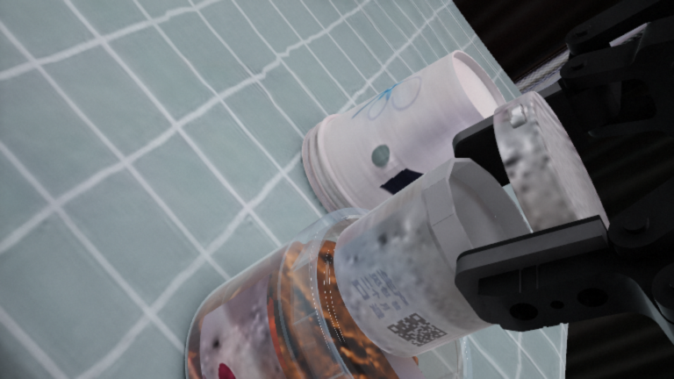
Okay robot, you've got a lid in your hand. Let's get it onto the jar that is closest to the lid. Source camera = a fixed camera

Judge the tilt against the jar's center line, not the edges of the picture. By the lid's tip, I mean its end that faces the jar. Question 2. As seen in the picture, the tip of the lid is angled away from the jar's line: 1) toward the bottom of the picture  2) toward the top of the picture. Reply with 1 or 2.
2
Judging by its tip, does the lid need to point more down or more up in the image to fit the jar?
down
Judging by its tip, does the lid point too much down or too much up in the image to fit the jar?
up
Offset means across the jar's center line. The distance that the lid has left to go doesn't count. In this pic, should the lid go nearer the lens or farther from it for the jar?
Farther
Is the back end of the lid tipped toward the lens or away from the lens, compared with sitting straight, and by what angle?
Away from the lens, 6°
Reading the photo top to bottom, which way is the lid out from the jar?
Toward the top
